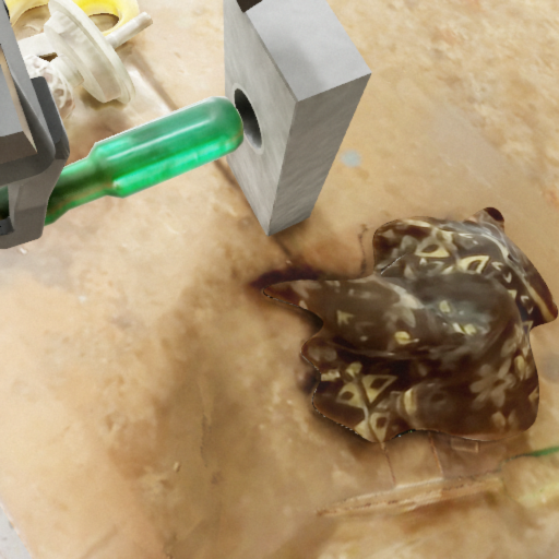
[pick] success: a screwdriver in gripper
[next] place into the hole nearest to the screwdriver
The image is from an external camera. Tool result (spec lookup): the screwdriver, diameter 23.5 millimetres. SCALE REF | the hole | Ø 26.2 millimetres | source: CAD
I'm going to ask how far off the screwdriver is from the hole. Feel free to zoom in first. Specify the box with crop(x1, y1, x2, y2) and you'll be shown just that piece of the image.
crop(30, 0, 340, 310)
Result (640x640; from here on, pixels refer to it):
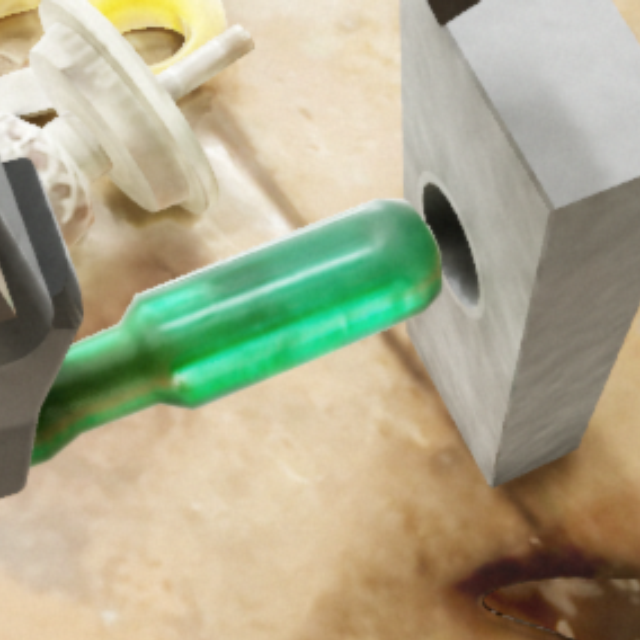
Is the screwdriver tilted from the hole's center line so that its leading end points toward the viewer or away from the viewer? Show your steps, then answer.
If it were straight, the screwdriver would be seen about 75° from end-on
It's seen about 72° from end-on
Its back end leans 75 - 72 = 3° toward the viewer, so its leading end points away from the viewer
=> Away
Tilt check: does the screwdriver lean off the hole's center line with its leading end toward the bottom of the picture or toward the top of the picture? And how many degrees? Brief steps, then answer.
Leading end at (432, 244)
50 mm back along its center line: (200, 337)
If it were straight, that would be at (198, 334)
The difference has a component of 3.2 px toward the bottom of the picture
At about 5.57 px/mm, that's 3.2 / 5.57 = 0.6 mm
Its back end leans asin(0.6 / 50) = 1° that way, so its leading end points toward the top of the picture
=> Up, 1 degree
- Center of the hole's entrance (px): (450, 247)
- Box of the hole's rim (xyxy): [422, 182, 479, 309]
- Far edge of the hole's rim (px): (434, 253)
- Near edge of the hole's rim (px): (468, 241)
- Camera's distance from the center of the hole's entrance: 20.3 cm
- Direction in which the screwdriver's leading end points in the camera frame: [0.86, -0.44, 0.24]
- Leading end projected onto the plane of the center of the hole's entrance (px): (449, 237)
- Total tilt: 2 degrees
